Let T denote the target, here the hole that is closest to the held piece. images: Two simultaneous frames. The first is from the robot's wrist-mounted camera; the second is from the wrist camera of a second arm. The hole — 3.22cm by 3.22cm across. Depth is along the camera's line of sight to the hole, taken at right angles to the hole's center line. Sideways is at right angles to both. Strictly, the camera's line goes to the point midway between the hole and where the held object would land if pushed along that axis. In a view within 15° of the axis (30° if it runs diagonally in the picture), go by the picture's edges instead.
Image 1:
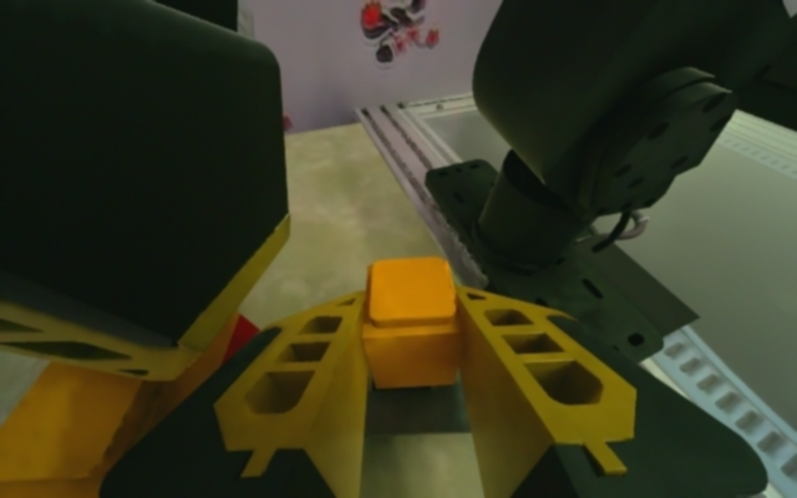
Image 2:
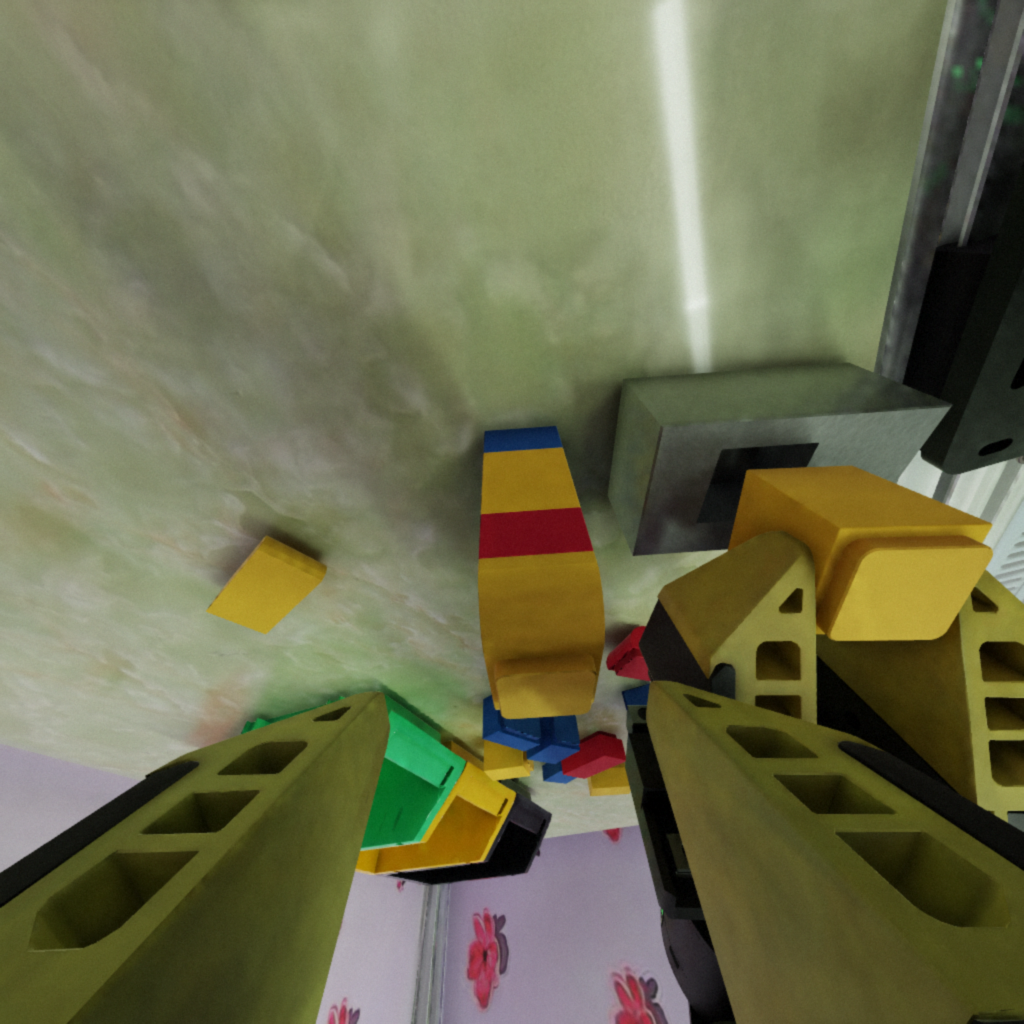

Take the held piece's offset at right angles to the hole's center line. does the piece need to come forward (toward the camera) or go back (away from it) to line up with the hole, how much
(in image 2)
forward, 4 mm
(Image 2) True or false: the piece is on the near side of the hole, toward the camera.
False
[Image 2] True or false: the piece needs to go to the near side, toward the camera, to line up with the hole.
True
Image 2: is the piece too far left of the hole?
no
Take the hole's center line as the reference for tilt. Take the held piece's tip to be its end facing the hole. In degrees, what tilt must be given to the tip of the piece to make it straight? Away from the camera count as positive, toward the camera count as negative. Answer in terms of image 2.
-12°
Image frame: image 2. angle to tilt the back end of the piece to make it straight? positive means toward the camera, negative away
-12°
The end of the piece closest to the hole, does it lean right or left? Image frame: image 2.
It leans left.
